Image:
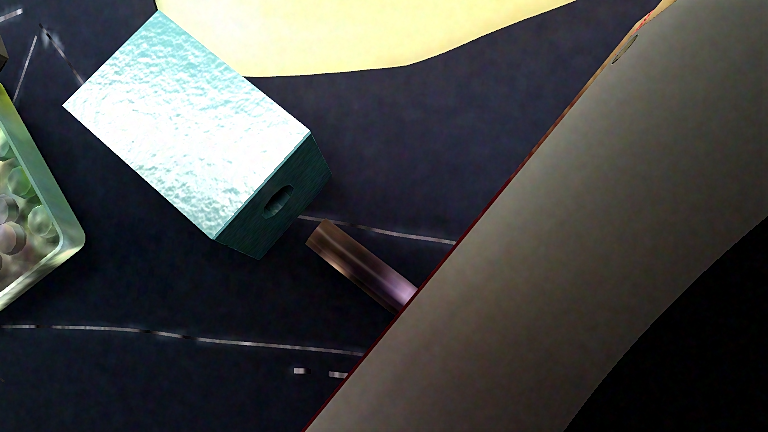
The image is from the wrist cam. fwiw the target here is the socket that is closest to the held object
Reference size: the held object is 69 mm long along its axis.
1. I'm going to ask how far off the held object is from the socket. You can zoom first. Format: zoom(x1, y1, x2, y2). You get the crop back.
zoom(250, 140, 450, 340)
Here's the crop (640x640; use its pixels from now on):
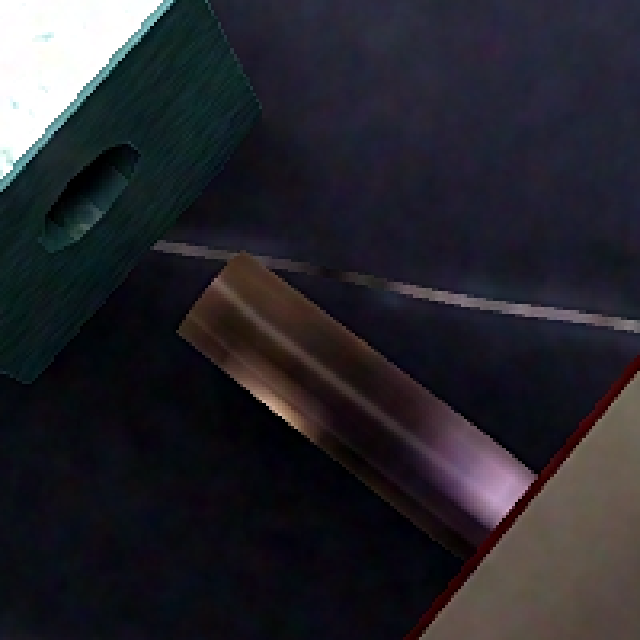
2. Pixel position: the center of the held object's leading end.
(210, 292)
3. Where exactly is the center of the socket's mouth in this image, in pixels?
(90, 197)
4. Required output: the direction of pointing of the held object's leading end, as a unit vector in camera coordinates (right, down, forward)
[-0.79, -0.62, 0.01]
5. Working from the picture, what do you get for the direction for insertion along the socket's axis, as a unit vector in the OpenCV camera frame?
[-0.76, -0.62, 0.18]
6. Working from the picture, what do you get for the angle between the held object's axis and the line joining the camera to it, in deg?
84
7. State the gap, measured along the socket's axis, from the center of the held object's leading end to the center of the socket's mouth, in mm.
14
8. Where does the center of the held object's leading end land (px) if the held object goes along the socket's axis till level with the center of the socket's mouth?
(106, 204)
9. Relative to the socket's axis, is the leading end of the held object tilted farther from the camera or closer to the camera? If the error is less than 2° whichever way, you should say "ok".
closer
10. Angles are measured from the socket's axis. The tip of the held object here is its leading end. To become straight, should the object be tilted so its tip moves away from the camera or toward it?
It should be tilted so its tip moves away from the camera.
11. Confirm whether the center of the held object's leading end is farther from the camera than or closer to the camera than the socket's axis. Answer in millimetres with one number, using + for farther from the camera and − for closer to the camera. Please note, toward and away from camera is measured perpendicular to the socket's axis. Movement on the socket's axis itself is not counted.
+5
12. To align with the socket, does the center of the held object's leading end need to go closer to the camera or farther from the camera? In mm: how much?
5 mm closer
